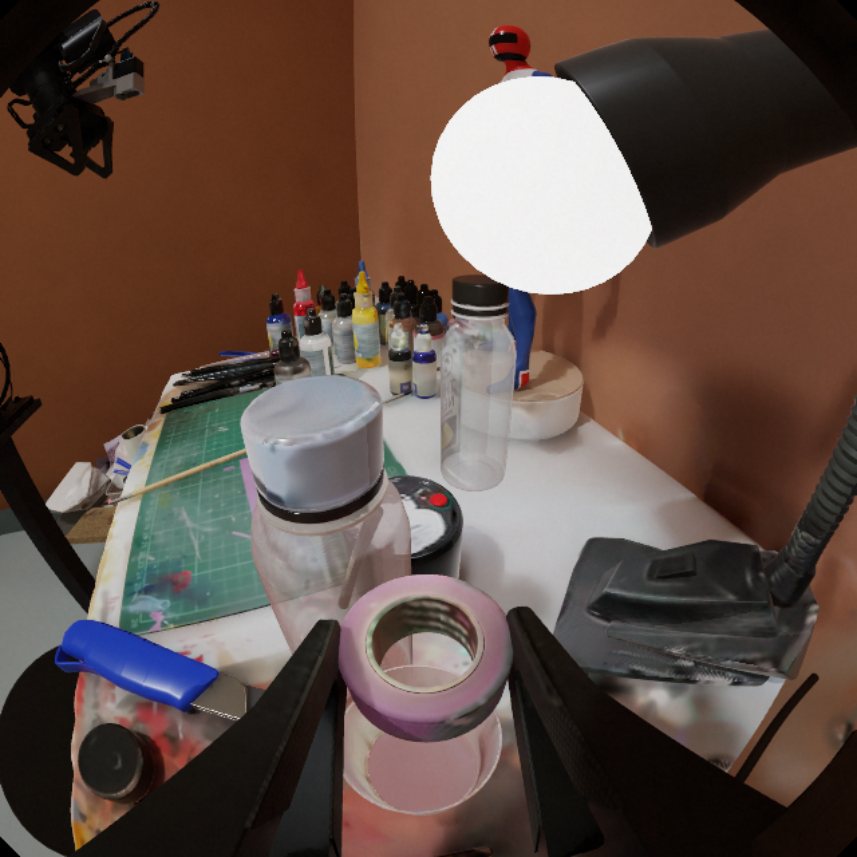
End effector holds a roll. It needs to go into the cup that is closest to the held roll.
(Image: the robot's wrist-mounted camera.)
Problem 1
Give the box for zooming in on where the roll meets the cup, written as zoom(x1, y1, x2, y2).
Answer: zoom(200, 477, 580, 857)
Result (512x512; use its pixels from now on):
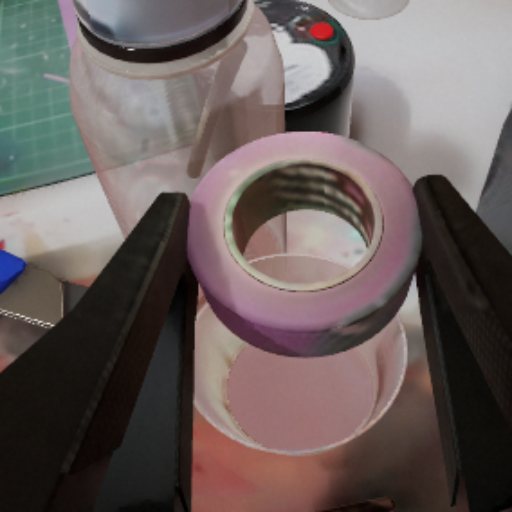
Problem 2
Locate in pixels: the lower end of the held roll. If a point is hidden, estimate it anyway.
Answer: (305, 260)
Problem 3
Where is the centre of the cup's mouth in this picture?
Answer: (292, 348)
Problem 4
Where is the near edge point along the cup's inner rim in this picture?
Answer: (302, 451)
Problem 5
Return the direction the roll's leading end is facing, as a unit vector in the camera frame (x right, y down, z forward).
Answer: [0.02, 0.86, 0.50]
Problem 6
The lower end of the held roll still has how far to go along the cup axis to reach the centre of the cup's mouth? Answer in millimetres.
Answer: 32.4 mm
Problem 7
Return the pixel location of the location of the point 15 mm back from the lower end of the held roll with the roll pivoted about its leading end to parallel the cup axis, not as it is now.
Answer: (304, 227)
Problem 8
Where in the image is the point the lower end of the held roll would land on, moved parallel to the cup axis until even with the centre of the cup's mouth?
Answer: (308, 311)
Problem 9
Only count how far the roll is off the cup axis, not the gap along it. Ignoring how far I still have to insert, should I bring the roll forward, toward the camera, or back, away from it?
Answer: I should bring it forward.
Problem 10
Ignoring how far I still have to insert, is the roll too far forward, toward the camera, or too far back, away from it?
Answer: It's too far back.
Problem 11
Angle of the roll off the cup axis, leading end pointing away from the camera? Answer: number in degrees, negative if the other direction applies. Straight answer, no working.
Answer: -1
